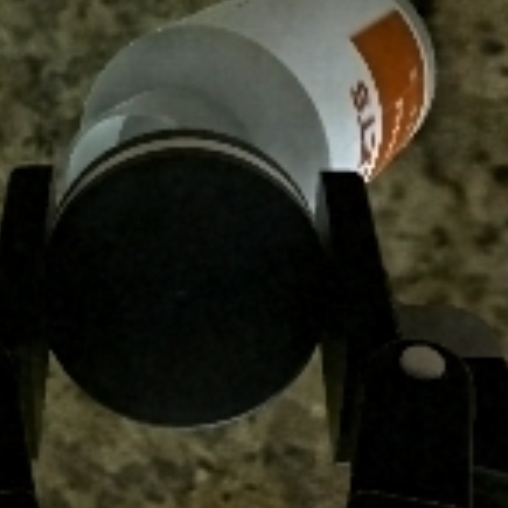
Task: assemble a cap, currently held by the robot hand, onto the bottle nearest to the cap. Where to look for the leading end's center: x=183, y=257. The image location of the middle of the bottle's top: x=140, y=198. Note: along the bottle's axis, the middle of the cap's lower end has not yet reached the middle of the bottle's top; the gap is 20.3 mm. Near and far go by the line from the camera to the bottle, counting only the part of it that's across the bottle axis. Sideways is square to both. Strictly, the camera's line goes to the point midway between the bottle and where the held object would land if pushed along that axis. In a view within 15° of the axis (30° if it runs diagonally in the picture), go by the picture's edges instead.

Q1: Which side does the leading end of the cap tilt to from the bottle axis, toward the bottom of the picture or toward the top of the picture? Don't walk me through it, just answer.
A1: up

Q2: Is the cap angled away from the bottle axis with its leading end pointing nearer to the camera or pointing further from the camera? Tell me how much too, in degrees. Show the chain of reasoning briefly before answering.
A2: Leading end at x=183, y=257
10 mm back along its center line: x=184, y=285
If it were straight, that would be at x=152, y=283
The difference has a component of 20.5 px nearer to the camera
At about 5.93 px/mm, that's 20.5 / 5.93 = 3.5 mm
Its back end leans asin(3.5 / 10) = 20° that way, so its leading end points further from the camera
Final answer: further, 20°

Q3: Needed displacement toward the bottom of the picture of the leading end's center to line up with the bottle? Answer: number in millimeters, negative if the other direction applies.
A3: -11.3

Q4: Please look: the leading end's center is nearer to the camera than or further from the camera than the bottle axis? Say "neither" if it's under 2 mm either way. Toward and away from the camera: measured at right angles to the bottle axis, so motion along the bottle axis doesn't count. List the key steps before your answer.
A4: Leading end at x=183, y=257, bottle at x=140, y=198
Gap along the axis ≈ 20.3 mm
Pushed straight on, it lands at x=238, y=211
Its miss has a component of 70.9 px nearer to the camera
Scale that way ≈ 5.12 px/mm
Offset = 70.9 / 5.12 = 13.8 mm
Final answer: nearer

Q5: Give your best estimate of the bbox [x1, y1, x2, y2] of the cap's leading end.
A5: [47, 126, 318, 382]

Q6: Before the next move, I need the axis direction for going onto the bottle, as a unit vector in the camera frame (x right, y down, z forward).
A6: [0.43, -0.18, 0.89]

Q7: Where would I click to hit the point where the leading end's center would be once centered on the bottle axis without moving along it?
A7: x=78, y=241

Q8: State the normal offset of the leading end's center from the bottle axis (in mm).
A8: 17.9 mm
